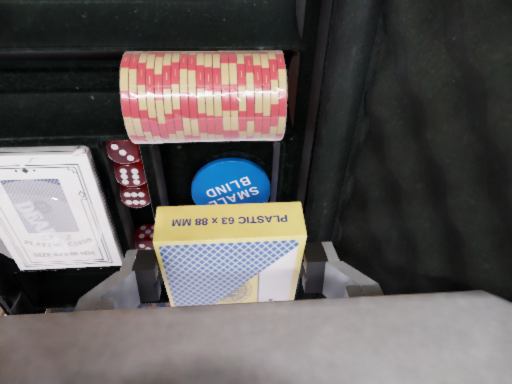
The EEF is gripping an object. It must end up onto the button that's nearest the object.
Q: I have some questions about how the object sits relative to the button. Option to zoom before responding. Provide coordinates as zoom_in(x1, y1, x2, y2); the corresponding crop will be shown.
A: zoom_in(130, 90, 380, 340)
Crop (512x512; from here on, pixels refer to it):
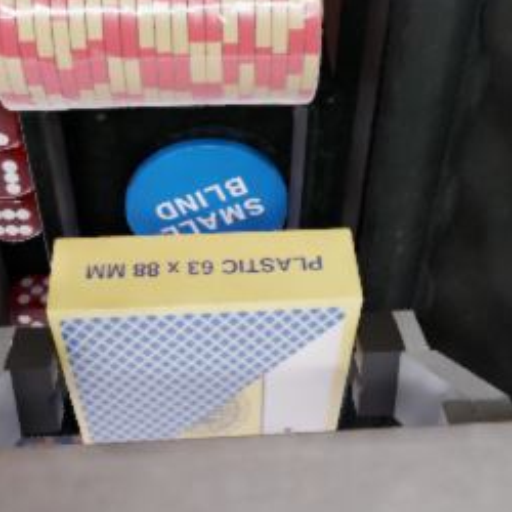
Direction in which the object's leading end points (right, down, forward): [-0.07, -0.74, 0.67]
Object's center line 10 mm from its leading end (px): [209, 378]
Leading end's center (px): [208, 344]
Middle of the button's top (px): [207, 210]

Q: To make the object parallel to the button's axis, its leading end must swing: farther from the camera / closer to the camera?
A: Farther

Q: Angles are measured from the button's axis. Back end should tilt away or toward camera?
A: toward

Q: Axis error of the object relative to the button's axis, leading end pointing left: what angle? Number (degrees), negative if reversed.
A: 0

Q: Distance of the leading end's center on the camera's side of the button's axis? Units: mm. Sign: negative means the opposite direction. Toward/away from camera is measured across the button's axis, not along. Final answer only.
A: -4.1

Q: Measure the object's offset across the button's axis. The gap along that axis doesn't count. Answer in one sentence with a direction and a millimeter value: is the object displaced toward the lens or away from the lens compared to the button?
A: It is displaced 4.1 mm away from the lens.
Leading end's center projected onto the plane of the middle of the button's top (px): [204, 220]
